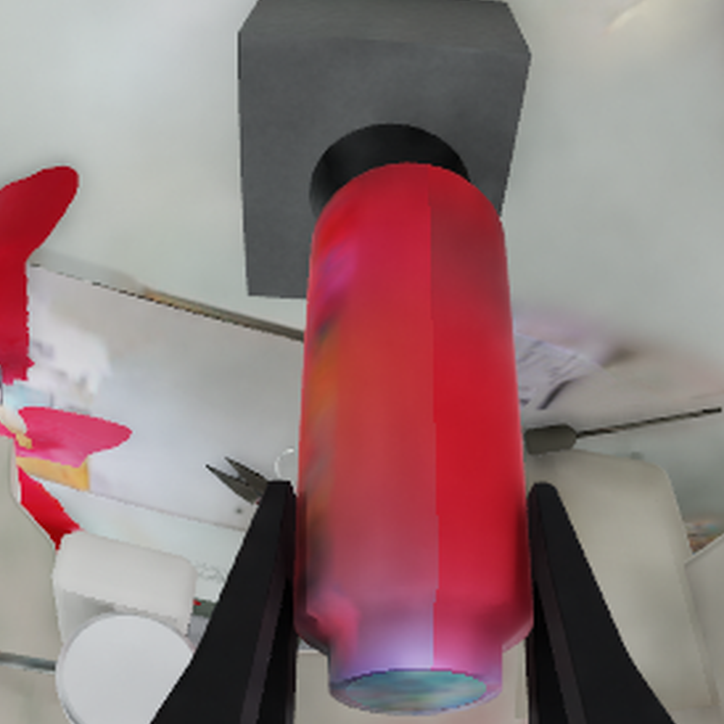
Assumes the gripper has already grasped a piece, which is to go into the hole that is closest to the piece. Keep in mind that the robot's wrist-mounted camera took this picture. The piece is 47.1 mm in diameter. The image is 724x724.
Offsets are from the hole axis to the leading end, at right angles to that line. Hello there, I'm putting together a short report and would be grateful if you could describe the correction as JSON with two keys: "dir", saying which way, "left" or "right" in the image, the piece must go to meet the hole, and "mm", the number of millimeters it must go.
{"dir": "left", "mm": 5}
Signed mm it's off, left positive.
-5 mm
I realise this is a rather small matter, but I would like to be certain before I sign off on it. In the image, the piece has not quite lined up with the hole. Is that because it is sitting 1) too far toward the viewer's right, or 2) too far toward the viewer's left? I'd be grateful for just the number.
1
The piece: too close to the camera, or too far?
Too close
